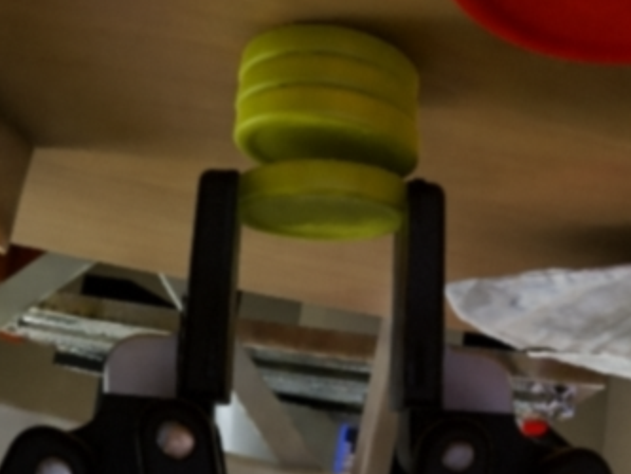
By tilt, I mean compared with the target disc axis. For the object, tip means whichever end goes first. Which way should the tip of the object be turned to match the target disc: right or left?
Right
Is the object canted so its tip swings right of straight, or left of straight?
Left
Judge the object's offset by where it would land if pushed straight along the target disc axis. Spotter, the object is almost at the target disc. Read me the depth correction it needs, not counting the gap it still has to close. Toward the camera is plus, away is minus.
+5.7 mm
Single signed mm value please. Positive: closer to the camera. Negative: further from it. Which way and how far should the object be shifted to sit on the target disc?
5.7
